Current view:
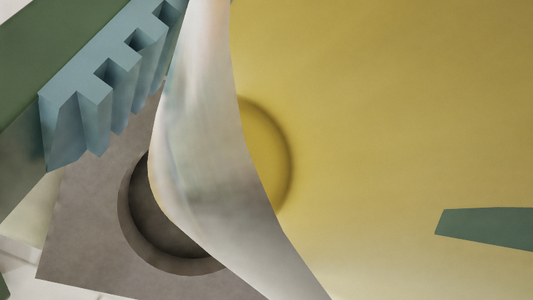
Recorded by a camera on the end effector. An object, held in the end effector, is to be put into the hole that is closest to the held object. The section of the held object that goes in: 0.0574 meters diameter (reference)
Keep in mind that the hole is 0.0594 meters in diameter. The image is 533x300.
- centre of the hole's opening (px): [193, 205]
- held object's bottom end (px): [223, 165]
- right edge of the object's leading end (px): [289, 165]
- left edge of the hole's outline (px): [116, 207]
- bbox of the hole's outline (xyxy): [117, 133, 265, 275]
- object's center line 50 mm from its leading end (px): [266, 154]
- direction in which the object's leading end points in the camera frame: [-0.33, 0.10, 0.94]
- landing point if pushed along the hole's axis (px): [222, 163]

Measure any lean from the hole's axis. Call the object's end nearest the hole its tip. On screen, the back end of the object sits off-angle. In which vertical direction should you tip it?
Down

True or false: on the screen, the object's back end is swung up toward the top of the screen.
True

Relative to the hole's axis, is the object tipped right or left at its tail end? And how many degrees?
right, 11 degrees

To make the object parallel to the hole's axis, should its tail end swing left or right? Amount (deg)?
left, 11 degrees

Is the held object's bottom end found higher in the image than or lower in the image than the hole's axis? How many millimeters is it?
higher, 17 mm

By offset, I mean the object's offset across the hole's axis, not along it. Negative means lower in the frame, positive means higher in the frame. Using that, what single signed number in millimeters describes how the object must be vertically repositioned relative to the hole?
-17 mm
